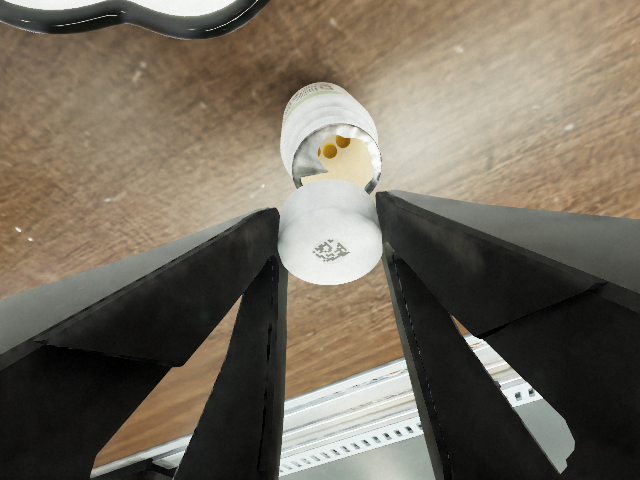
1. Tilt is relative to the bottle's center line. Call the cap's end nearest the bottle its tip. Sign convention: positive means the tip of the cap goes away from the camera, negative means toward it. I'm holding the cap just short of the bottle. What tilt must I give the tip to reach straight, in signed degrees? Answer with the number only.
5.8
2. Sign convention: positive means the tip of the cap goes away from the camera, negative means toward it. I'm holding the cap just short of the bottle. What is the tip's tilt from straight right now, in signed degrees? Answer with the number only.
-5.8
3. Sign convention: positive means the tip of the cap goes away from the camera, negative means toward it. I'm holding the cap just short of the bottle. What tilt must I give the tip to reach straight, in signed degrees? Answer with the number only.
5.8
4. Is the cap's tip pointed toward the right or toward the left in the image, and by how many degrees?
Toward the right, 5.2°
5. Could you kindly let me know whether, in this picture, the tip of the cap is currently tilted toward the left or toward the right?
The tip is tilted toward the right.
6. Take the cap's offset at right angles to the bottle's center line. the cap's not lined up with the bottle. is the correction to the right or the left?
to the right
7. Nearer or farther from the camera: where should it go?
nearer
